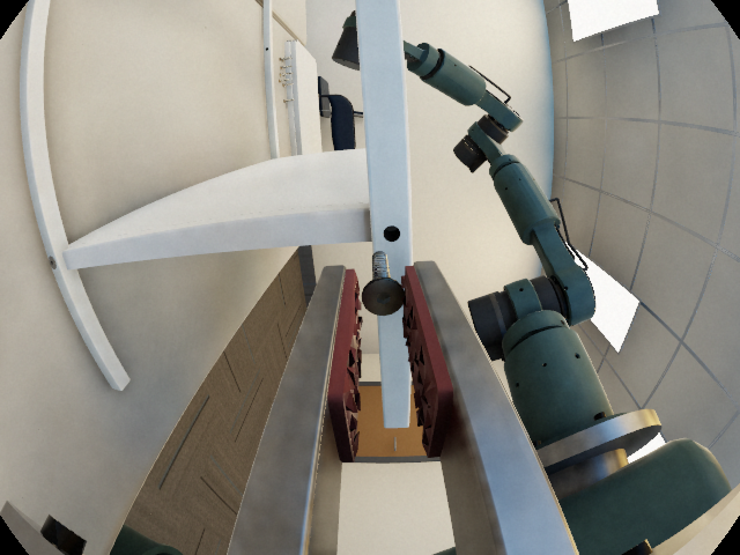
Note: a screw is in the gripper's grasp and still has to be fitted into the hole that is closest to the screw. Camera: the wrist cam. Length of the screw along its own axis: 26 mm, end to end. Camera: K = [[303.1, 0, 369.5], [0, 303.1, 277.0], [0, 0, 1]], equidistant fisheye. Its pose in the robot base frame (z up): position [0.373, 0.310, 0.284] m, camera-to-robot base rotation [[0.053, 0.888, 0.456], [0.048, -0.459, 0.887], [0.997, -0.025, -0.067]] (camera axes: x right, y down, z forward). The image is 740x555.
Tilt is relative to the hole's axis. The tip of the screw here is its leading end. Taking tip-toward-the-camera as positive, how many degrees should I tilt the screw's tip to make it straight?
2 degrees
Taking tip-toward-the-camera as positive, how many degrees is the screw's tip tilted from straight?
-2 degrees
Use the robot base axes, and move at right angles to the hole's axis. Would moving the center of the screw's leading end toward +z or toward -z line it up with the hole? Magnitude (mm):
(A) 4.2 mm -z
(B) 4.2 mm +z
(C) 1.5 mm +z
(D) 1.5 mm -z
B
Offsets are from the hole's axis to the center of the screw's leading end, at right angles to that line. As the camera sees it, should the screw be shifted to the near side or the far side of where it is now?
the near side
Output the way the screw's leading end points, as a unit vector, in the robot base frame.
[0.03, 1.00, -0.06]
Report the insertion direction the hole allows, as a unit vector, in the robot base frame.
[0.00, 1.00, 0.00]
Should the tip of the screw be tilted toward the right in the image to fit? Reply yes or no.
yes
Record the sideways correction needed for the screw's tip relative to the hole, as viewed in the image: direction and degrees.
Right, 3°
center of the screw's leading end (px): [379, 257]
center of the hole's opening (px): [391, 233]
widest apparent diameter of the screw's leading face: 15 px
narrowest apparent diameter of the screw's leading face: 14 px
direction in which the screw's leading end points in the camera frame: [-0.01, -0.43, 0.90]
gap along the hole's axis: 20.5 mm
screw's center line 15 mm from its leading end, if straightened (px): [378, 279]
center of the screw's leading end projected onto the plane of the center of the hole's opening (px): [380, 235]
